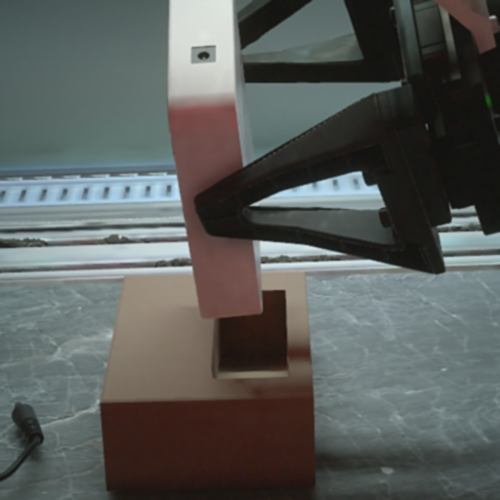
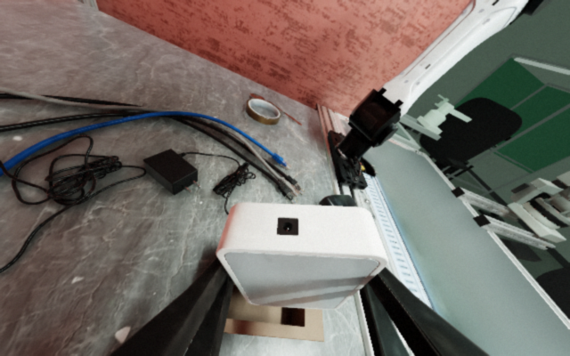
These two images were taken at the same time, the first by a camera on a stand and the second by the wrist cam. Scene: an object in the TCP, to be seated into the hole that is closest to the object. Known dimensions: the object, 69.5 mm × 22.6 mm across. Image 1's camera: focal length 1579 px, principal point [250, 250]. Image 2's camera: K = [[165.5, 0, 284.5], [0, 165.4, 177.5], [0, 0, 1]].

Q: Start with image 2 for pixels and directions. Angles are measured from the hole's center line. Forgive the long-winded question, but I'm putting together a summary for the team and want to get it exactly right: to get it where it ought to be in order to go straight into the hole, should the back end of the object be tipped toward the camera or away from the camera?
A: Away
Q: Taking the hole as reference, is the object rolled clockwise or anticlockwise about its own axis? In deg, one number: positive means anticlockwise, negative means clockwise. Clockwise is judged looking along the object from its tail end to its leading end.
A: 0
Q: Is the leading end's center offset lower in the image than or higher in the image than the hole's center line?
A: Higher
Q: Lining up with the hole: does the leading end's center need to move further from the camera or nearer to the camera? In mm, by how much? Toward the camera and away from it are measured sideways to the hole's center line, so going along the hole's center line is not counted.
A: 15 mm nearer
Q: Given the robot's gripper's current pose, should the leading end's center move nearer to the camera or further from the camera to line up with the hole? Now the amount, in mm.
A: 15 mm nearer
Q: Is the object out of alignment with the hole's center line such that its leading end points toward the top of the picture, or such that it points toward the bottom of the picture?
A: Down
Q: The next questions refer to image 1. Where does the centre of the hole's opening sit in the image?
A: [250, 331]
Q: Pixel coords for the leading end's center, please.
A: [231, 258]
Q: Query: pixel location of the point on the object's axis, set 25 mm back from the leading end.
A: [224, 211]
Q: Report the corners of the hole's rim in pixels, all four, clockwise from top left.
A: [215, 291], [285, 289], [289, 377], [210, 379]
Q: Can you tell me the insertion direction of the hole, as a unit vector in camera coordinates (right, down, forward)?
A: [0.03, 0.92, 0.39]
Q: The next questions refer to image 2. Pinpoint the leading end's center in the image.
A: [292, 291]
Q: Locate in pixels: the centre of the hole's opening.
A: [267, 302]
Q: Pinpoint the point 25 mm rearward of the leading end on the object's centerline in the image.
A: [293, 282]
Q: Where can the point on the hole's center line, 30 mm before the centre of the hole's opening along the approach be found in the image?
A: [279, 297]
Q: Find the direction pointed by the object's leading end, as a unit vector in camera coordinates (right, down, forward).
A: [0.00, 0.73, 0.68]
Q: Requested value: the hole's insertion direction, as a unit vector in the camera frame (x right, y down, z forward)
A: [-0.38, 0.62, 0.68]
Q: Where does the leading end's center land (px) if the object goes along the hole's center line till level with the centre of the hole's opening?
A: [281, 295]
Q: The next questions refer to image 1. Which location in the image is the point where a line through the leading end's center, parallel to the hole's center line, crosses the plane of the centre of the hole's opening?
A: [233, 317]
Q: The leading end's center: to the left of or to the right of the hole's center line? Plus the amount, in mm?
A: 6 mm left
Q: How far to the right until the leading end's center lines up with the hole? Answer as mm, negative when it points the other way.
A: 6
